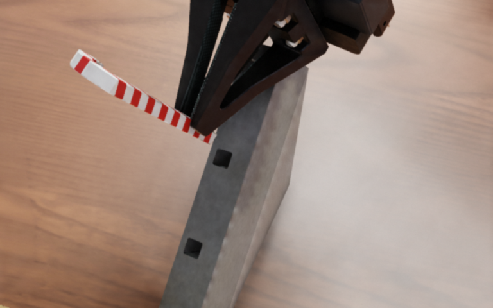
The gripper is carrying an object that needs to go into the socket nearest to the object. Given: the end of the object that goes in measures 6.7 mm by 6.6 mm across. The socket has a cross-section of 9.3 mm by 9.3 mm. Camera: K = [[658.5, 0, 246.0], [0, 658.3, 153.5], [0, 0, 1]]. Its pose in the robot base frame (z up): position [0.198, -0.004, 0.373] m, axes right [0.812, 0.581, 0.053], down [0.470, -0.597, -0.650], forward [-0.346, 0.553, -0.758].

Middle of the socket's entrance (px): (222, 158)
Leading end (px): (209, 136)
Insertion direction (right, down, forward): [0.35, 0.08, 0.93]
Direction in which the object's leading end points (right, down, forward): [0.39, 0.21, 0.90]
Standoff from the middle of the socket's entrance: 23.9 mm
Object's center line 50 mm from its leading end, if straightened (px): (163, 123)
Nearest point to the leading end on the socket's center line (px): (204, 154)
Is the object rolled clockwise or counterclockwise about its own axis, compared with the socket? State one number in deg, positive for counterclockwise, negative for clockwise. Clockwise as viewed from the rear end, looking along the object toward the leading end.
-16
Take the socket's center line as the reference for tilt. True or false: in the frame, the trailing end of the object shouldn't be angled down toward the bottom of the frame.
False
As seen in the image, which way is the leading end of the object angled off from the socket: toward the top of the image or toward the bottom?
bottom
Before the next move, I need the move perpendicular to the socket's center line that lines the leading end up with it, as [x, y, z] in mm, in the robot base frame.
[2.1, -7.1, -6.3]
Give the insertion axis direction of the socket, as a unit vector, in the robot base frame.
[0.00, 0.67, -0.74]
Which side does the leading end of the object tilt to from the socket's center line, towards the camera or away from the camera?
Towards
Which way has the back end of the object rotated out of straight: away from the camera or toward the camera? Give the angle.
Away from the camera, 4°
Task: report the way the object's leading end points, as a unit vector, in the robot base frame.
[0.10, 0.60, -0.80]
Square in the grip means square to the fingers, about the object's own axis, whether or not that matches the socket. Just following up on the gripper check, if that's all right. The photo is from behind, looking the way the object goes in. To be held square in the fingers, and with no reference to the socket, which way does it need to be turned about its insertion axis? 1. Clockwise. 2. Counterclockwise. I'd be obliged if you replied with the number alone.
2
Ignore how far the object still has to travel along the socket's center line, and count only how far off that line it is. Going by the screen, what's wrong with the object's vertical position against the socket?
It's high
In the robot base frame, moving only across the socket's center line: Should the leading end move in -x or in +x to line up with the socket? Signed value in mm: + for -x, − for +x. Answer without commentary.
-2.1
